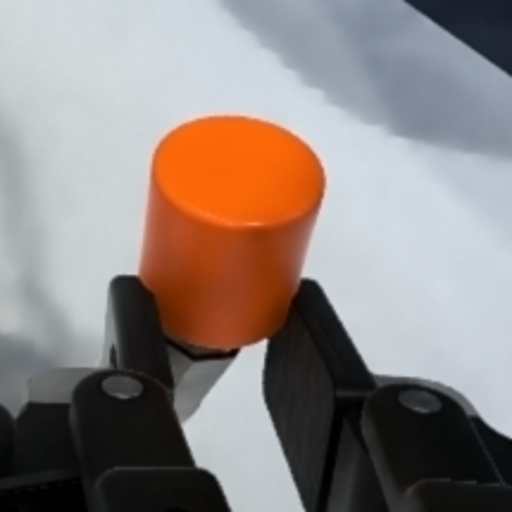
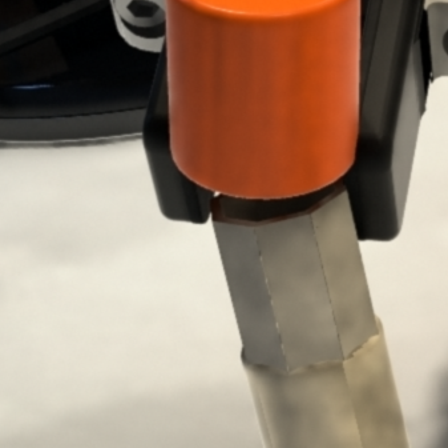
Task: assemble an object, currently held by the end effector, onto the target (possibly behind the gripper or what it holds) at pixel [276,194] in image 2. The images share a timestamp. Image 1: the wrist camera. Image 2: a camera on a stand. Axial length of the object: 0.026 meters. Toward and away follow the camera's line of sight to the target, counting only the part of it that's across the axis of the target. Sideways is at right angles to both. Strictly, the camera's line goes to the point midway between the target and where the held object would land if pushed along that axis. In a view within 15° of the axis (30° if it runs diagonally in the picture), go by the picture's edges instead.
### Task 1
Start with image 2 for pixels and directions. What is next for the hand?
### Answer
Swing the object's top 11° left and 11° to the far side, pivoting on its leading end. Then slide it straight on.
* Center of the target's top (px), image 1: [198, 312]
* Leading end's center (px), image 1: [214, 292]
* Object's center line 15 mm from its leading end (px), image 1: [227, 224]
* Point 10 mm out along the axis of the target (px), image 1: [221, 277]
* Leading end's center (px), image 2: [264, 151]
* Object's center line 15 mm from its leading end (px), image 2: [263, 50]
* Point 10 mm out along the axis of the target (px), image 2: [260, 124]
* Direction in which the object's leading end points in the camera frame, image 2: [0.01, 0.83, 0.55]
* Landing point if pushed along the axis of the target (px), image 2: [274, 194]
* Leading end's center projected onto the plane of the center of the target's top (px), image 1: [199, 313]
